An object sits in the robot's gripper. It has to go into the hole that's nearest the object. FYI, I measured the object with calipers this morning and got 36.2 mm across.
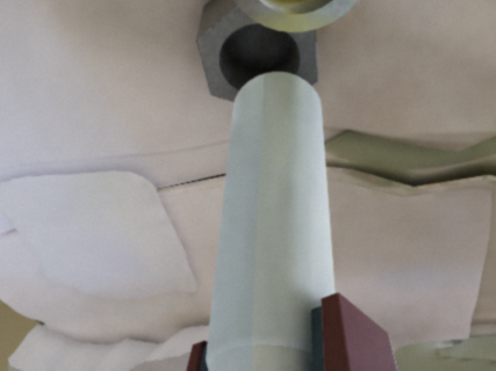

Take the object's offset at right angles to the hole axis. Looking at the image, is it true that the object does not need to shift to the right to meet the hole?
Yes

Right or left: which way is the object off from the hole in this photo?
It's off to the right.

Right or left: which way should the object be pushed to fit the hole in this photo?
It should be pushed to the left.

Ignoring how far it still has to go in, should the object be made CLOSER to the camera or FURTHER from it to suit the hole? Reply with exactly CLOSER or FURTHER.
CLOSER

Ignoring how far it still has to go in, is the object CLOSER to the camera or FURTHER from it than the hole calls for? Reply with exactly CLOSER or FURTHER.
FURTHER

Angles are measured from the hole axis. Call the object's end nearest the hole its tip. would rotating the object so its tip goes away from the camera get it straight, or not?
no

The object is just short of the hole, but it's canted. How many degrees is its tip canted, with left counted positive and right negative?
-2°
